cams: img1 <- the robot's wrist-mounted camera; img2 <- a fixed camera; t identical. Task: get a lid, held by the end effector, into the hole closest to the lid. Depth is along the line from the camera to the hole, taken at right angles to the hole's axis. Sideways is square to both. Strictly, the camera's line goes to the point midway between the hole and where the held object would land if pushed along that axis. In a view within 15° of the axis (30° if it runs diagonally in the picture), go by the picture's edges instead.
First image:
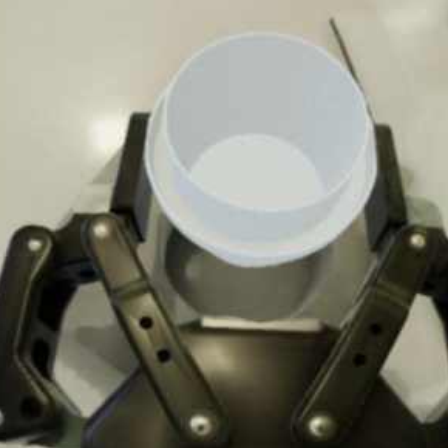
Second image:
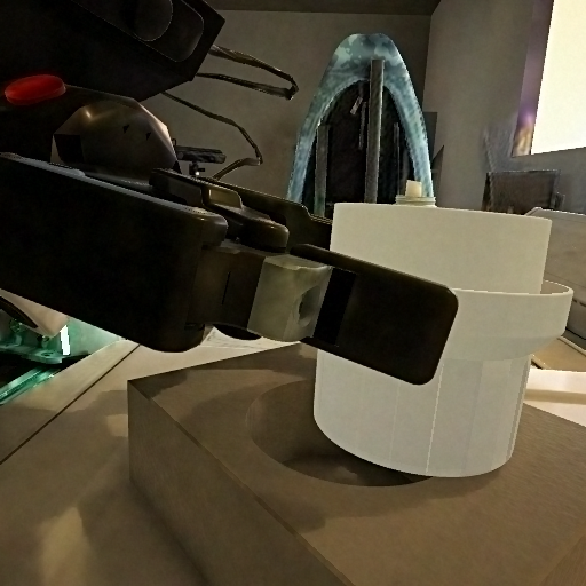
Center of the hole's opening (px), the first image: (248, 242)
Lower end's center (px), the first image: (254, 196)
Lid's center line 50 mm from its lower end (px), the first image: (263, 137)
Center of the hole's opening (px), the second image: (350, 420)
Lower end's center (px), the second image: (407, 426)
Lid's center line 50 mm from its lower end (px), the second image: (429, 264)
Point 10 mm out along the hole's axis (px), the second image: (353, 392)
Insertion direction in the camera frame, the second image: [-0.06, 0.97, 0.22]
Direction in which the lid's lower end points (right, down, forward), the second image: [-0.09, 0.98, 0.16]
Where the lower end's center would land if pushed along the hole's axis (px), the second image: (406, 436)
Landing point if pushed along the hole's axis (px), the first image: (253, 199)

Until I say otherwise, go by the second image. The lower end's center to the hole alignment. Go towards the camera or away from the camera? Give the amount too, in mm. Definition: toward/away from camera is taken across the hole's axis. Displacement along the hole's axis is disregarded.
Away, 3.9 mm

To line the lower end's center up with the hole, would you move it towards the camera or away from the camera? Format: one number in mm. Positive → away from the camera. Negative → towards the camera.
3.9

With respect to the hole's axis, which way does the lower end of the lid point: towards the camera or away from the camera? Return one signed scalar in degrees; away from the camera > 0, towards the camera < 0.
-4

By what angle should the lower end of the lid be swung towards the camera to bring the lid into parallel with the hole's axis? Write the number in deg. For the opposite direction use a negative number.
-4

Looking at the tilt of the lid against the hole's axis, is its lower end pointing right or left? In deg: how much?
Left, 1°

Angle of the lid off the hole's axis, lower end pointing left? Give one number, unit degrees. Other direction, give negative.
1
